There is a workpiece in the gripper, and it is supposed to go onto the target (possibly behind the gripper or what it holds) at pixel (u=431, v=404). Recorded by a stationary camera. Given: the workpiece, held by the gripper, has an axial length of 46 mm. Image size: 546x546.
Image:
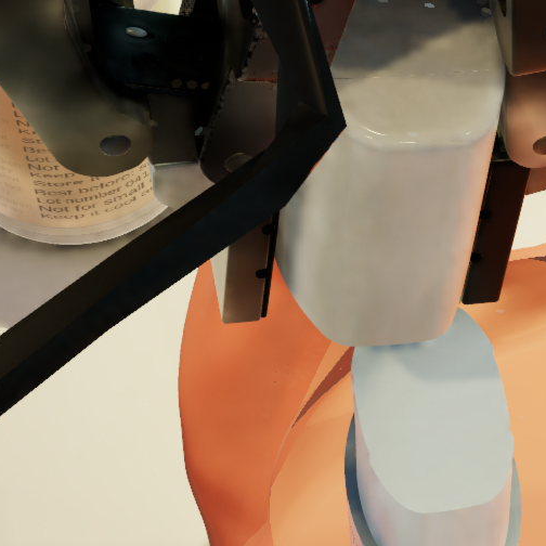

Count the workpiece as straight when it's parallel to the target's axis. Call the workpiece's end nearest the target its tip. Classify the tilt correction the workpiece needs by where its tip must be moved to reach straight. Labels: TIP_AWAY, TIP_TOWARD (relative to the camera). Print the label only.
TIP_AWAY

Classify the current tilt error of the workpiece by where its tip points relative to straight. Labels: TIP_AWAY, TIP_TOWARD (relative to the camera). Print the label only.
TIP_TOWARD

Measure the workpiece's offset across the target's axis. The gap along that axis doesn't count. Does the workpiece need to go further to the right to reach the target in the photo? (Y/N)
Y

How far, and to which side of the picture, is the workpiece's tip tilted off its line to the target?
7° to the left

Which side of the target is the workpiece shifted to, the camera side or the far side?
The far side, 12.4 mm.
